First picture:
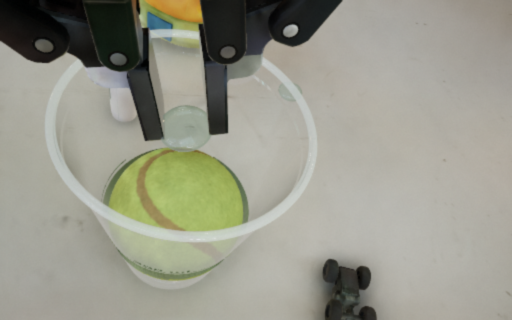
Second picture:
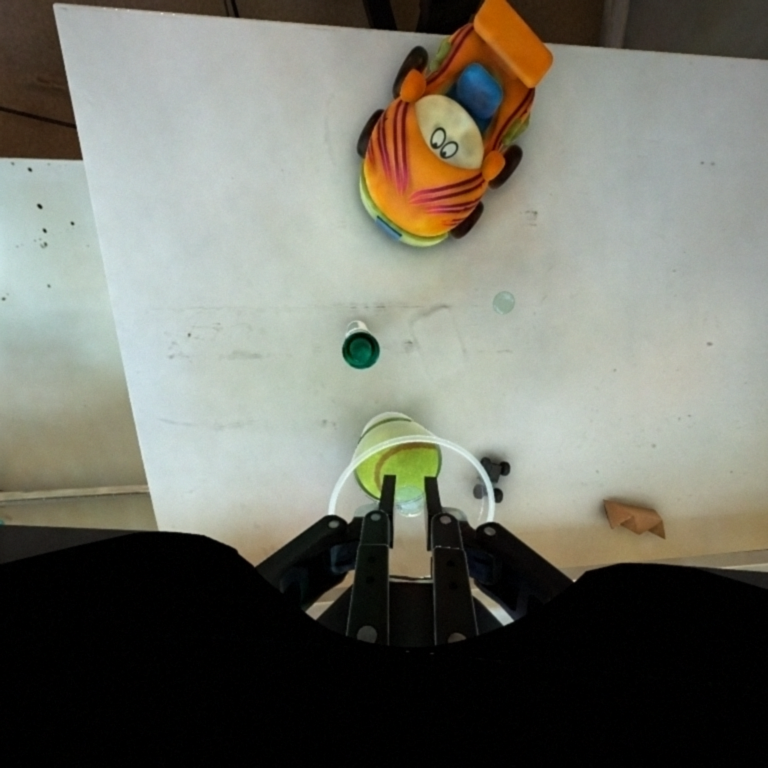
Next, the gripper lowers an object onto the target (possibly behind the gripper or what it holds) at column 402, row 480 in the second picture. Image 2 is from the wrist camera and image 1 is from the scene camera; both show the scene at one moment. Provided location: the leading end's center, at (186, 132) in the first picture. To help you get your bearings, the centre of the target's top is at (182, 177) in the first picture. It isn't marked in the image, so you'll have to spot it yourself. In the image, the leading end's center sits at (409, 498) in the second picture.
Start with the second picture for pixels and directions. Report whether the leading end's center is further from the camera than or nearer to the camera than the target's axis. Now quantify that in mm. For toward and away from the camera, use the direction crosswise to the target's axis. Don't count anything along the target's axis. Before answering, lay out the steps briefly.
The second picture: leading end at (409, 498), target at (402, 480)
The first picture: leading end at (186, 132), target at (182, 177)
Let g be the gap along the axis, d the offset away from the second picture's camera, and s the offset to the right in the second picture
s ≈ 0.6 mm
In the second picture it looks 11.0 mm out along the axis: 0.53 g + 0.85 d = 11.0
In the first picture it looks 17.2 mm out along the axis: 0.54 g - 0.76 d + 0.36 s = 17.2
Solving: g = 26.5 mm, d = -3.6 mm
Answer: Nearer, 3.6 mm
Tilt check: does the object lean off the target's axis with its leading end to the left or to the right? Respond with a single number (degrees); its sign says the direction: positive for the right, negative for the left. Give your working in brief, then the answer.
Leading end at (409, 498)
10 mm back along its center line: (409, 508)
If it were straight, that would be at (412, 508)
The difference has a component of 3.1 px to the left
At about 1.75 px/mm, that's 3.1 / 1.75 = 1.8 mm
Its tail end leans asin(1.8 / 10) = 10° that way, so its leading end points to the right
Answer: 10
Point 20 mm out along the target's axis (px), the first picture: (186, 149)
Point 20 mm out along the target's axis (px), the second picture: (408, 496)
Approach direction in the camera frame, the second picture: [-0.10, -0.24, 0.97]
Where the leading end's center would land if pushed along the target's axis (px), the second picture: (402, 475)
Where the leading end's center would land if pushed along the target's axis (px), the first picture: (181, 170)
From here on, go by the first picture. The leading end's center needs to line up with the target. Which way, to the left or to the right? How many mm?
Right, 1.0 mm
